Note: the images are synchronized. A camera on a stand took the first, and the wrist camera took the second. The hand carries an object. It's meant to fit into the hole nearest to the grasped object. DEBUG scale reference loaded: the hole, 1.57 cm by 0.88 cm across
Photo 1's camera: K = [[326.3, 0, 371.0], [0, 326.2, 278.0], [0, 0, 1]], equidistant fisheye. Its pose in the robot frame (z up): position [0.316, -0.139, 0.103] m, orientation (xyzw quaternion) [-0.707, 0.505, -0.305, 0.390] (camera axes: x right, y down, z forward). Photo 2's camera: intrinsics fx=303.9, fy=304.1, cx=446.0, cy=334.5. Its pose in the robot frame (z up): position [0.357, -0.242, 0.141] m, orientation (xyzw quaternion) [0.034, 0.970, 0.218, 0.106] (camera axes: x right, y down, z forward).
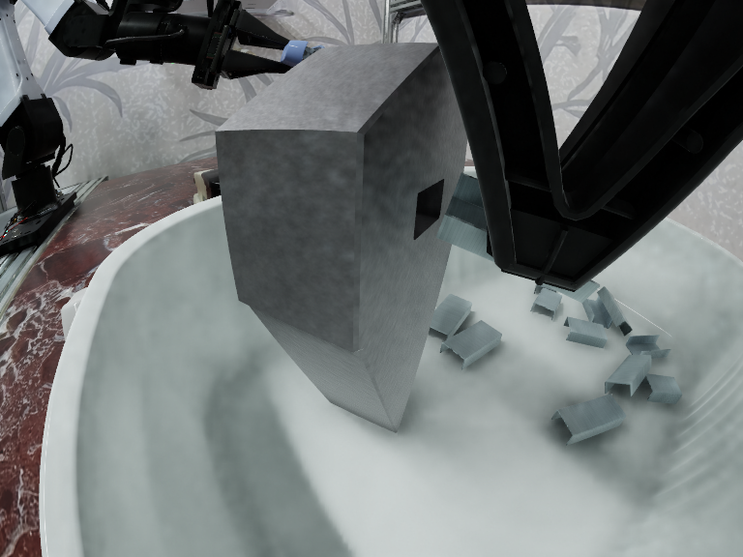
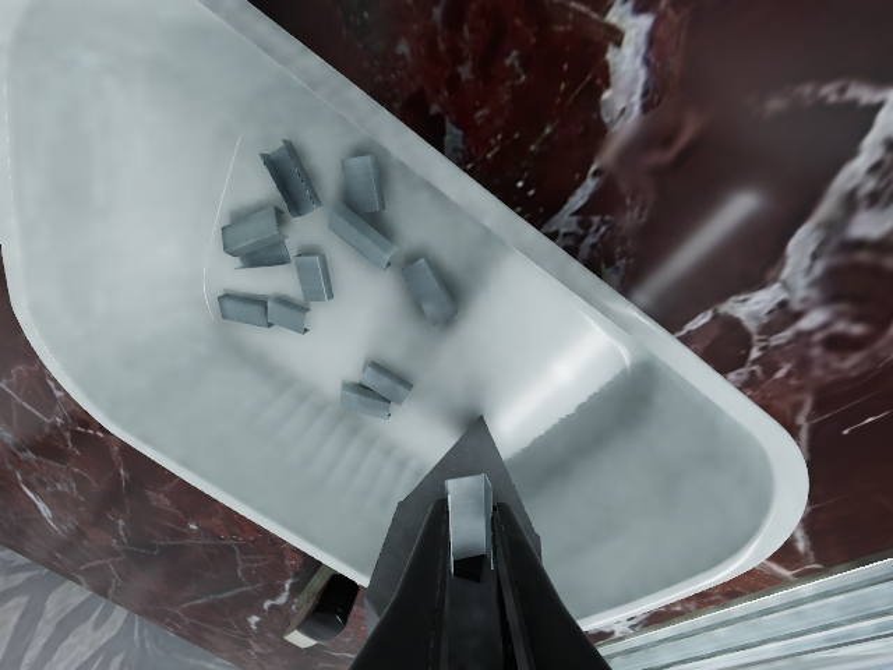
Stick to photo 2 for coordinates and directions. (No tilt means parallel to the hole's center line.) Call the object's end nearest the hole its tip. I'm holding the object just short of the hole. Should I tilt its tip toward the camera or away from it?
Away from the camera.

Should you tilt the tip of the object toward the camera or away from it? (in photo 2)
away

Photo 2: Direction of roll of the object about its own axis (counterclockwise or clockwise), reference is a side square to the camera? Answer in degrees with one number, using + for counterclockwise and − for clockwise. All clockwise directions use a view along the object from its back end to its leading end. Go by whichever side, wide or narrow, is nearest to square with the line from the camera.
14

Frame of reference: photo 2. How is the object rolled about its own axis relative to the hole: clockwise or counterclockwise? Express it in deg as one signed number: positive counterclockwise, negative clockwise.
22

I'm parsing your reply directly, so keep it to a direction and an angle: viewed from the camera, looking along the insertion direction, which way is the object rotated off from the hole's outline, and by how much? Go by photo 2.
counterclockwise 22°

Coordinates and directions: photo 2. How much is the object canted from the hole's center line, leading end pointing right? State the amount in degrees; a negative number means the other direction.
10

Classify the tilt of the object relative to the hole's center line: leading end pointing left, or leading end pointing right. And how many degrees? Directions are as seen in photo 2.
10° right

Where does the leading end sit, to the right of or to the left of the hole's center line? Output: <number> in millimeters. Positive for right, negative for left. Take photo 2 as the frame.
3.0

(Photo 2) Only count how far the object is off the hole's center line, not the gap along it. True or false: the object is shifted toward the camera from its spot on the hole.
True

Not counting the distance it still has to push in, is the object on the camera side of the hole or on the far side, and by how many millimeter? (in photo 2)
On the camera side, 2.1 mm.
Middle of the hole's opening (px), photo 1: (430, 207)
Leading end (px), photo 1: (449, 204)
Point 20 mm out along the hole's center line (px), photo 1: (533, 232)
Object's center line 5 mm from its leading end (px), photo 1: (475, 214)
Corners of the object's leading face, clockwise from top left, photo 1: (461, 172), (452, 195), (435, 239), (444, 214)
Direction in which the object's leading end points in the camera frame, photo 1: [-0.91, -0.39, 0.14]
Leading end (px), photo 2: (470, 564)
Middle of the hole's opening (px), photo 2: (460, 562)
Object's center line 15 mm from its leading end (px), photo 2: (469, 524)
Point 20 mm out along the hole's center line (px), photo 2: (467, 525)
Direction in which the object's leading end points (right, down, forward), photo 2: [0.04, 0.98, 0.21]
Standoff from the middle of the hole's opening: 4.3 mm
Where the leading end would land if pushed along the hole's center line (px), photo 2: (468, 572)
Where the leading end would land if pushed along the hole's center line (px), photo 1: (426, 199)

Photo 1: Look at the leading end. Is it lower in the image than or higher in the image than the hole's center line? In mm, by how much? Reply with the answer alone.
1.3 mm higher

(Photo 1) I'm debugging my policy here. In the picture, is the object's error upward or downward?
Upward
